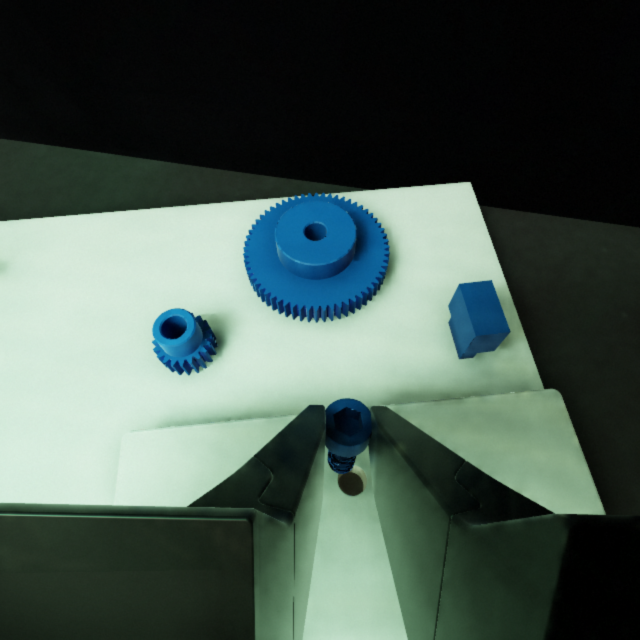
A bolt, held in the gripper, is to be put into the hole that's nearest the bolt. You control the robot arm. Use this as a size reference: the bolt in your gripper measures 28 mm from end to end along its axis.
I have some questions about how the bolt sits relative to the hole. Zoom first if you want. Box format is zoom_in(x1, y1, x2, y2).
zoom_in(290, 400, 420, 530)
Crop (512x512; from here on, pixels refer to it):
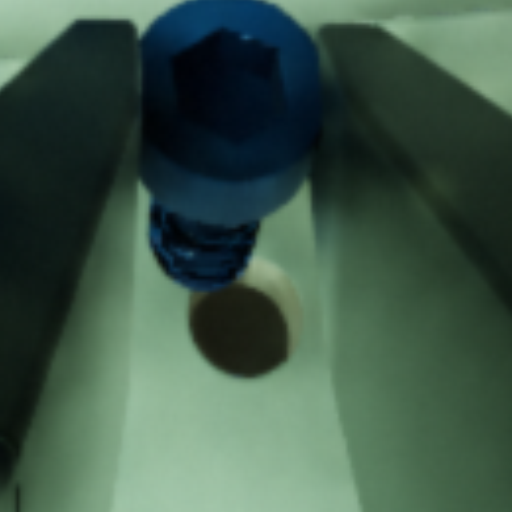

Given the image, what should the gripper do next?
Swing the bolt's tail end 2° to the left and 9° toward the bottom of the picture, pivoting on its bottom. Move the bolt 3.8 mm to the right and 4.1 mm toward the bottom of the picture. Then push it straight in.

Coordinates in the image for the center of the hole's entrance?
(245, 315)

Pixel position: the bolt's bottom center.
(201, 236)

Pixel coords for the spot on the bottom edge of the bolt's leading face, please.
(203, 291)

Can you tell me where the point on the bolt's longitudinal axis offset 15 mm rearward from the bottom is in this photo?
(214, 162)

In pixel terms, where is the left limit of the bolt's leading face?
(147, 236)

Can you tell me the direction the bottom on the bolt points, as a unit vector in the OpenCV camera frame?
[-0.02, 0.60, 0.80]

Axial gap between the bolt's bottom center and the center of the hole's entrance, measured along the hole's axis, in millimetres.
Hard to tell from nearly end-on: probably 3 to 18 mm. A look from the side would settle it.

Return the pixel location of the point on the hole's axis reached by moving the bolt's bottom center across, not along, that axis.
(253, 294)

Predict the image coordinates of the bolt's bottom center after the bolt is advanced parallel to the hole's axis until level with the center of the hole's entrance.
(197, 262)
